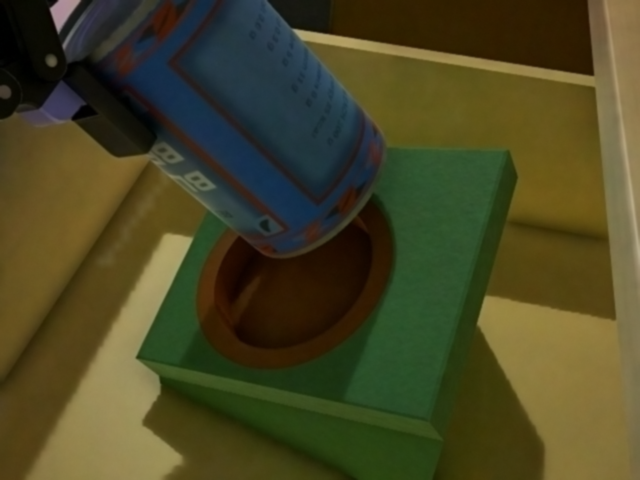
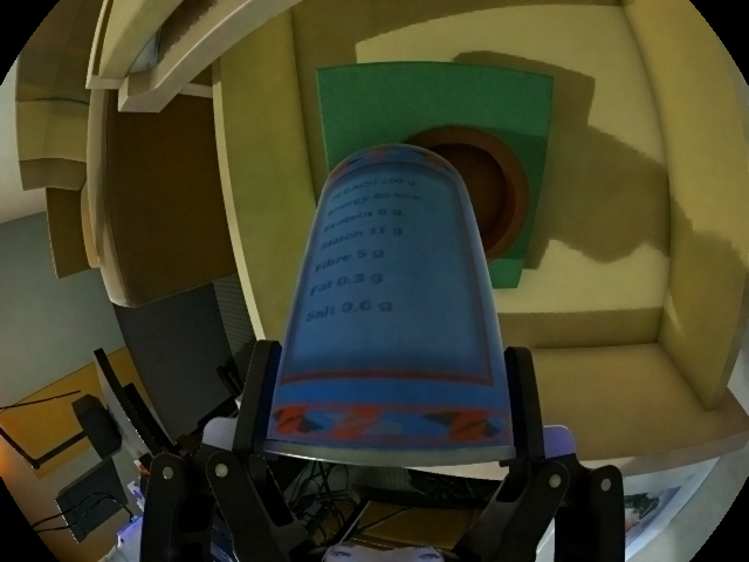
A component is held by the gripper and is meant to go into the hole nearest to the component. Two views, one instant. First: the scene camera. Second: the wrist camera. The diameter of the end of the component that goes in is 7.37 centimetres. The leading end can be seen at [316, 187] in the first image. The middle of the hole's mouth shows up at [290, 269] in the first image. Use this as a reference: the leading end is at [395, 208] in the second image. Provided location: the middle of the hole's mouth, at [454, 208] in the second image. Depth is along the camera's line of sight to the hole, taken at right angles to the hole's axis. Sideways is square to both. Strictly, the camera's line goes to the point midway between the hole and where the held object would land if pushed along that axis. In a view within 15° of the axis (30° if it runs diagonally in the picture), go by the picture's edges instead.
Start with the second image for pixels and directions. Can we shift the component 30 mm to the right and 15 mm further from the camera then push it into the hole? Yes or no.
No. Swing the component's back end 5 degrees to the right and 16 degrees nearer to the camera, pivoting on its leading end. Then make that move, and slide it straight in.
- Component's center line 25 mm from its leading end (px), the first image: [279, 151]
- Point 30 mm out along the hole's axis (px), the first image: [259, 231]
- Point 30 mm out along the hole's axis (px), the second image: [465, 233]
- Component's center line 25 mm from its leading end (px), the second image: [394, 244]
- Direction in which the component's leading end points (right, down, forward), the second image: [0.05, -0.81, 0.58]
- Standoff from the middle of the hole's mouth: 15 mm
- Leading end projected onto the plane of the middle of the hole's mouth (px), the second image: [394, 196]
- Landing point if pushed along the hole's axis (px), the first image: [329, 207]

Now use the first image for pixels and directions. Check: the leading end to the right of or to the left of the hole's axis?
Right
